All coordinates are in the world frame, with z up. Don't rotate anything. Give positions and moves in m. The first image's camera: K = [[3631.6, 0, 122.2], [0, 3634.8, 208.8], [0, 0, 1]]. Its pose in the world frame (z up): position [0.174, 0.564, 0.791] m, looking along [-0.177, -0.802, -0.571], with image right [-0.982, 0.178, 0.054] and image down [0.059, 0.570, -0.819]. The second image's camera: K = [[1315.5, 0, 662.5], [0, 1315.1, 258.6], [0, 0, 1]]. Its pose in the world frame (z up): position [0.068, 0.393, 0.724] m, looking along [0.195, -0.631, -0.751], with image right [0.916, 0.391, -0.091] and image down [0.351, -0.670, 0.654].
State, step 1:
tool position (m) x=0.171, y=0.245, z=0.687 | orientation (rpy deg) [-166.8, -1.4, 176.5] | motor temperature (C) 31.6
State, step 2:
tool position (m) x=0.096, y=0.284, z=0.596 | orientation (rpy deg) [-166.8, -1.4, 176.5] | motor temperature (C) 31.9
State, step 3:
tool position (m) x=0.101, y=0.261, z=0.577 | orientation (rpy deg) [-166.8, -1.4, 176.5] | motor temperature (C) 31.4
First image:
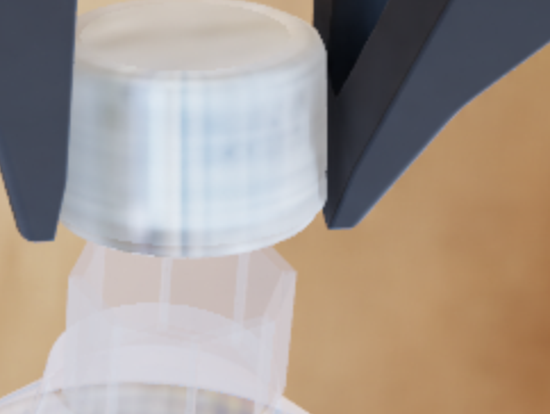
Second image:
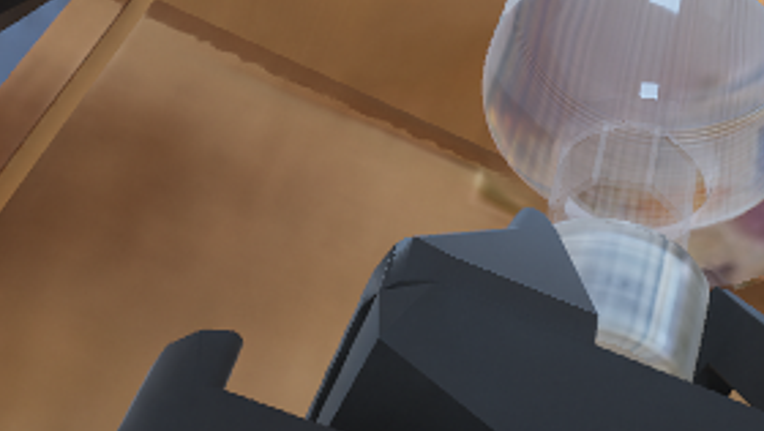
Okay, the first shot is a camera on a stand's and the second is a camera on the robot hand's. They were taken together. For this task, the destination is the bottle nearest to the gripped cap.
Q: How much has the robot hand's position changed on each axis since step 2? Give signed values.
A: x=0.005, y=-0.023, z=-0.019
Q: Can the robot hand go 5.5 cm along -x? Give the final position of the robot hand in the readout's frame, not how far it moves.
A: x=0.046, y=0.261, z=0.577
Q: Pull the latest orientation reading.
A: [-166.8, -1.4, 176.5]
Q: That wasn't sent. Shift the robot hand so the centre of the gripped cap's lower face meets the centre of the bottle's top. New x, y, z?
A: x=0.101, y=0.260, z=0.568
